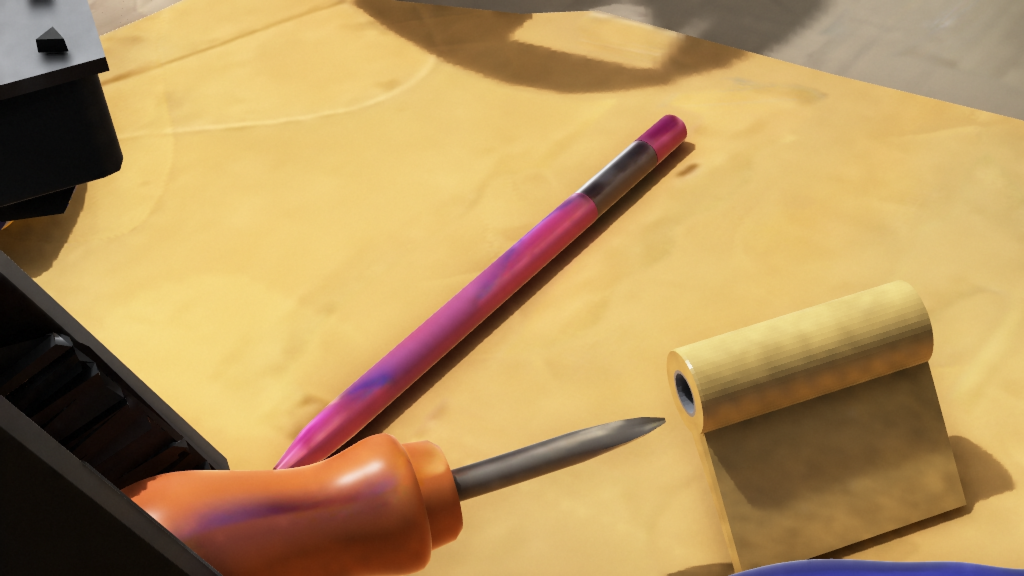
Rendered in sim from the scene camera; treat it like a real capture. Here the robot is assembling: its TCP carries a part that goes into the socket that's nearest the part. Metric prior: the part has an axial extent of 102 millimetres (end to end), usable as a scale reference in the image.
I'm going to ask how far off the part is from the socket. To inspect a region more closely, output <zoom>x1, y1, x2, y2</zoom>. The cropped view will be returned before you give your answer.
<zoom>500, 270, 780, 550</zoom>
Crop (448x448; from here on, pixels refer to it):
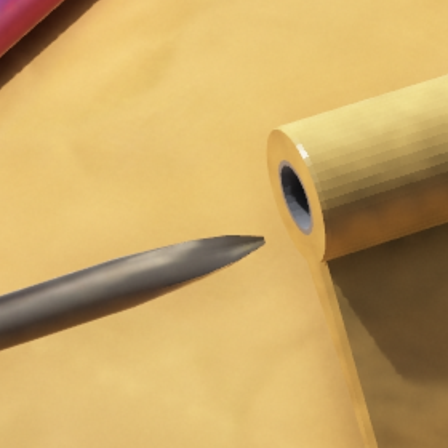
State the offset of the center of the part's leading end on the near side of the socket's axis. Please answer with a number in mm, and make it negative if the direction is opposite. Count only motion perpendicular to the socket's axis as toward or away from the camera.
3
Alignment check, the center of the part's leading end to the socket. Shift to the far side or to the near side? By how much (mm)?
far side, 3 mm
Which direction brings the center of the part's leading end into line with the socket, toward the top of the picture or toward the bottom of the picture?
up
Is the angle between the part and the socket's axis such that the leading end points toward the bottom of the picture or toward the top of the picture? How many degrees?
down, 1 deg
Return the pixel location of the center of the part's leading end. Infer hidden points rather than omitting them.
[263, 240]
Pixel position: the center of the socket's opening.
[295, 196]
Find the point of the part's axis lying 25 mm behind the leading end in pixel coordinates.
[47, 306]
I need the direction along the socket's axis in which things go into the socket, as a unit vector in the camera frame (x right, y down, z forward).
[0.93, -0.27, 0.23]
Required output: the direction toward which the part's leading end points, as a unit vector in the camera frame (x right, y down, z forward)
[0.94, -0.26, 0.23]
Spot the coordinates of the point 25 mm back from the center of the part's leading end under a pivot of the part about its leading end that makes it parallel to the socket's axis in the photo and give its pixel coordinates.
[48, 308]
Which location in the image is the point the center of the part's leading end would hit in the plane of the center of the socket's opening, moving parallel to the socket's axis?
[313, 224]
